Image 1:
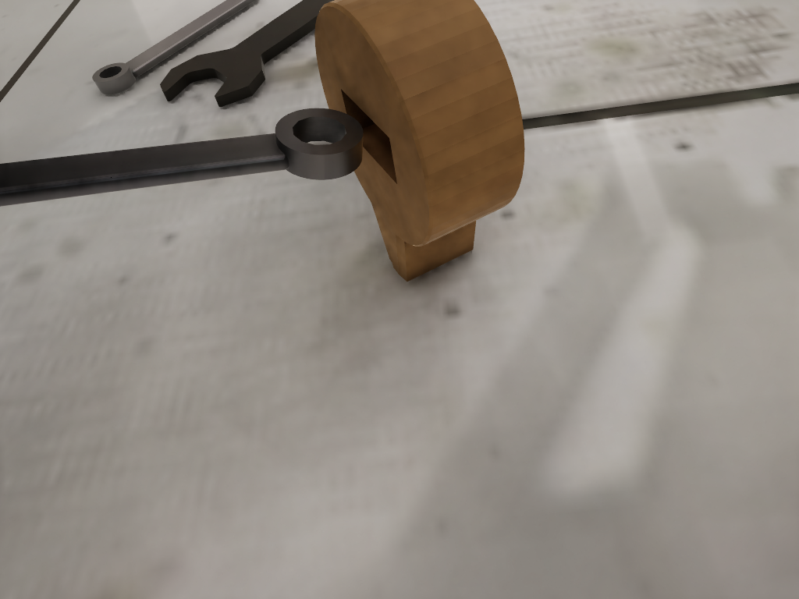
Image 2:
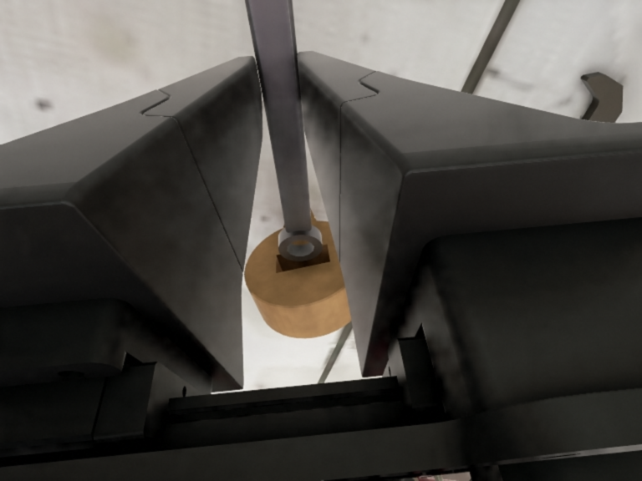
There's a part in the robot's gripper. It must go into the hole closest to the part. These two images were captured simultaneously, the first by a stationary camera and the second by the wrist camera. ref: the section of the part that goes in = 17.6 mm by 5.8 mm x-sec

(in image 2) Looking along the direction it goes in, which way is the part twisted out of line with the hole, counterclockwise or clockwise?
It's twisted 3° clockwise out of line.
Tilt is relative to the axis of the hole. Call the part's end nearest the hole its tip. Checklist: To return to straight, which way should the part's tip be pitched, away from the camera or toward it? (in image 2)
The tip should be pitched 13° toward the camera.
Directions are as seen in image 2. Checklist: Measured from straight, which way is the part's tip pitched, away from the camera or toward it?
The tip is pitched 13° away from the camera.
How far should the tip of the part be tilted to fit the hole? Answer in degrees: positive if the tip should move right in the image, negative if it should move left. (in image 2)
+5°
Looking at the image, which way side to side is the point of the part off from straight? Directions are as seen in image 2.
Left
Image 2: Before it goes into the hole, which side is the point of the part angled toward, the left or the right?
It's angled toward the left.
